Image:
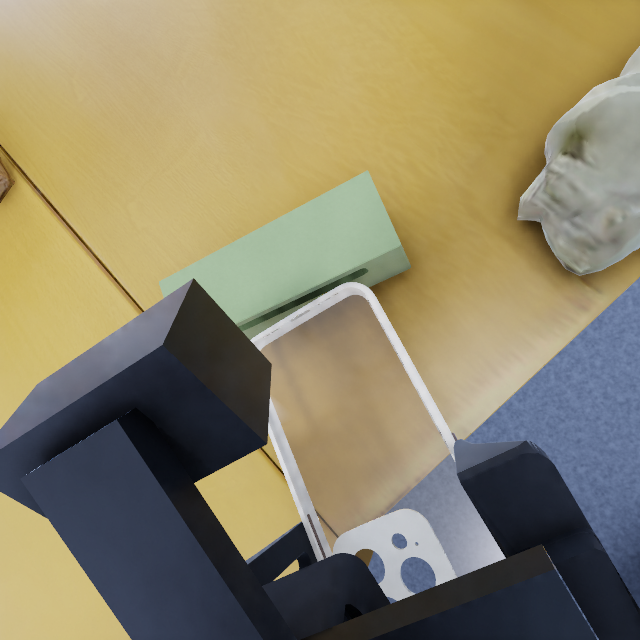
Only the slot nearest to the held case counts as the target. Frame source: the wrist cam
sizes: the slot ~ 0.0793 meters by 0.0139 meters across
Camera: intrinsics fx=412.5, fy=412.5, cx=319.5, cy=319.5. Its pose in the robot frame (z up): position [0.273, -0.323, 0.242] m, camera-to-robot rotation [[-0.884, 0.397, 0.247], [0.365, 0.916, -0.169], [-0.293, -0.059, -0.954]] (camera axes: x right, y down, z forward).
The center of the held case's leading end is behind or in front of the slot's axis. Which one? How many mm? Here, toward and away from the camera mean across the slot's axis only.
Can't tell exactly from this view: somewhere between 11.0 mm in front and 1.0 mm in front. I'd look again from closer, or from another side.
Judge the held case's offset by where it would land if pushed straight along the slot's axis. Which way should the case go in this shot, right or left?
It should go right.
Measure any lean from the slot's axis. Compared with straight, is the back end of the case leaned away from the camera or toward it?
Toward the camera
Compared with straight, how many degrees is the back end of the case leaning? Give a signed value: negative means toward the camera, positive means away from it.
-11.3°
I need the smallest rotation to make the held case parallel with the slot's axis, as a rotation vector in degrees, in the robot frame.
[-10, 0, -6]
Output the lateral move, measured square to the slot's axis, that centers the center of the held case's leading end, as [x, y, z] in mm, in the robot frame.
[-0.3, 0.0, -4.9]
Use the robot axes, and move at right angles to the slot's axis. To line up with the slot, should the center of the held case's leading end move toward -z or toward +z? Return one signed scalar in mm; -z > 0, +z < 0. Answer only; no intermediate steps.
+4.9
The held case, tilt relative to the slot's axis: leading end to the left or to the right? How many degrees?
Left, 3.3 degrees
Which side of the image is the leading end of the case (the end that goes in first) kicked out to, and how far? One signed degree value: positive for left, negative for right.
3.3°
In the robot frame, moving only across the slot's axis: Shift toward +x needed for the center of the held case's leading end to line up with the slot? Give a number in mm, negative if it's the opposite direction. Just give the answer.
-0.3
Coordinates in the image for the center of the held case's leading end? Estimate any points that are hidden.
(298, 312)
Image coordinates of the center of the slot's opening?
(297, 302)
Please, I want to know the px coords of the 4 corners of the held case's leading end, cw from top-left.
(245, 340), (346, 278), (352, 283), (254, 343)
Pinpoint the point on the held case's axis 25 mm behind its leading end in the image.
(318, 355)
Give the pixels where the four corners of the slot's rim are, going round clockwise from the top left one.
(227, 331), (364, 267), (370, 272), (240, 332)
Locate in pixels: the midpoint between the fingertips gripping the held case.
(385, 494)
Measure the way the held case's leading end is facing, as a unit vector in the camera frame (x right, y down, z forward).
[-0.41, -0.84, 0.36]
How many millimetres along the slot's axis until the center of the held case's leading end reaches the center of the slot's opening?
6.0 mm
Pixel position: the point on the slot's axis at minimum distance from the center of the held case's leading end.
(301, 312)
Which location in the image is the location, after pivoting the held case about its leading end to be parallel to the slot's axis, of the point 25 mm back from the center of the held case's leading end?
(315, 358)
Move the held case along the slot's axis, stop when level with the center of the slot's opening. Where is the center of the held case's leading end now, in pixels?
(293, 301)
